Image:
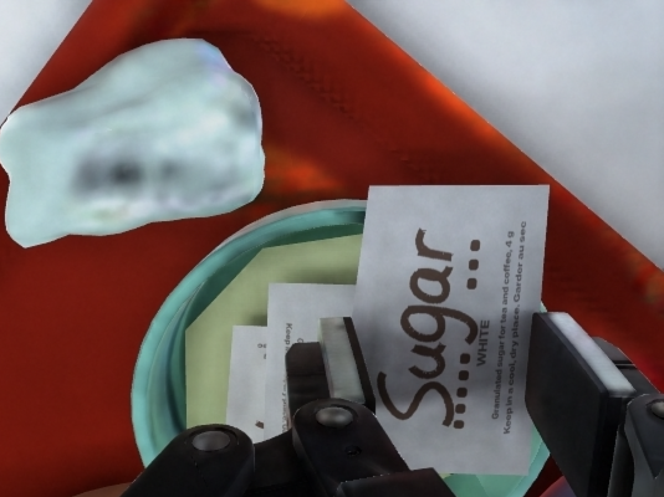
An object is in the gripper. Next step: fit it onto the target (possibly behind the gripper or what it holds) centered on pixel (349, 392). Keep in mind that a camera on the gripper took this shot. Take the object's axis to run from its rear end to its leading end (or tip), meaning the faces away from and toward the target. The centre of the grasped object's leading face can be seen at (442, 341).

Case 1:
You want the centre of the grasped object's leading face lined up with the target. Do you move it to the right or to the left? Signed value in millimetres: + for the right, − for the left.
-23.3
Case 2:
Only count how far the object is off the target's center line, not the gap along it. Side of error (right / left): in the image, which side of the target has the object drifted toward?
Right
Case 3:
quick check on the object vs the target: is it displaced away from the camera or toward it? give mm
toward the camera, 27.7 mm
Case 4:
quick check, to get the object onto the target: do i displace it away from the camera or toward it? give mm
away from the camera, 27.7 mm
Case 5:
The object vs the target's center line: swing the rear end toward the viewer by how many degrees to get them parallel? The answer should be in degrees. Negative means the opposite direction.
-1
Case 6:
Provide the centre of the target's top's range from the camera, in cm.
21.5 cm
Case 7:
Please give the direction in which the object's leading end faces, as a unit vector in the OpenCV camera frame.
[-0.01, -0.41, 0.91]
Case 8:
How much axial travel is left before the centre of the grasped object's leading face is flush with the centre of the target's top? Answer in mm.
35.7 mm
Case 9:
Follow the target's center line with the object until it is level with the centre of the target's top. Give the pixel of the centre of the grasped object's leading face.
(412, 271)
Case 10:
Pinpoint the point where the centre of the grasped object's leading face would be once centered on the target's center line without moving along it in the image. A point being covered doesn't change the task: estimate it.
(366, 478)
